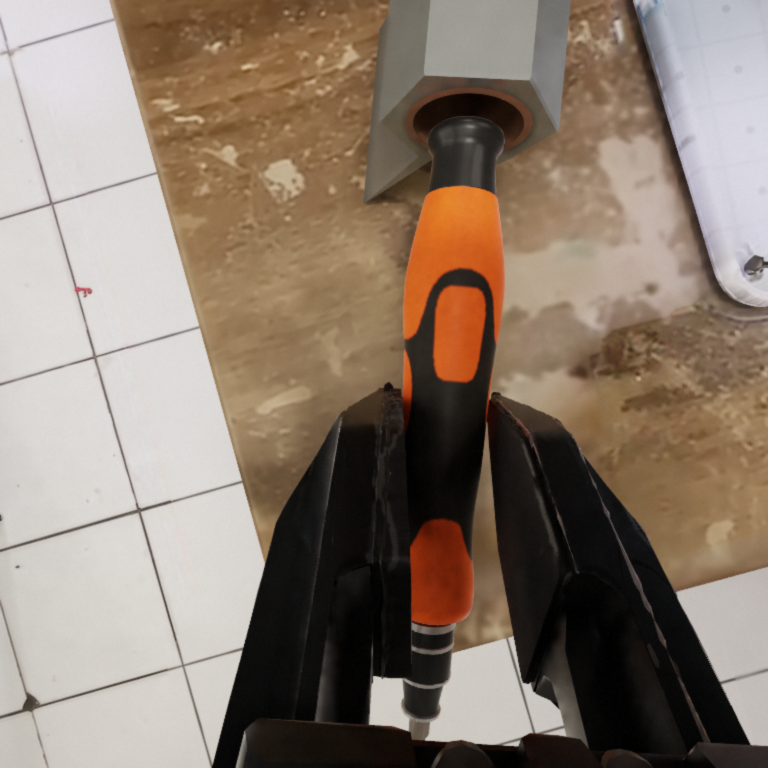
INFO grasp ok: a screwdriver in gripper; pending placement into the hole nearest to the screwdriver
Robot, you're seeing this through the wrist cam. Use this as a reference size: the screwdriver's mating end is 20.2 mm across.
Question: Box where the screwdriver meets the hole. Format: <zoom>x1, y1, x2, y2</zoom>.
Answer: <zoom>260, 30, 730, 500</zoom>
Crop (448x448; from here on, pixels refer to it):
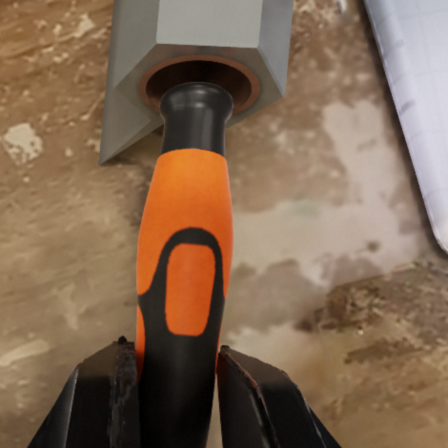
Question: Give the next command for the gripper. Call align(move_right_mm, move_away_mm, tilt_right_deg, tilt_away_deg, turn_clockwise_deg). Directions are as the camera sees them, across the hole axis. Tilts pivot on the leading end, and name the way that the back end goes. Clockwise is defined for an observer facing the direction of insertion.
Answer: align(0.1, 0.8, -1, -1, 0)
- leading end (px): [196, 96]
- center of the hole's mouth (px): [197, 92]
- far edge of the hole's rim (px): [195, 117]
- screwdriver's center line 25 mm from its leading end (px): [187, 212]
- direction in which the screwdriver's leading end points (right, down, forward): [0.08, -1.00, -0.01]
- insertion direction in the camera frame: [0.09, -1.00, 0.00]
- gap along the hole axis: 0.1 cm
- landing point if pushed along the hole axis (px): [197, 90]
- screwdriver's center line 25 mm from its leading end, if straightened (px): [185, 212]
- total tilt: 1°
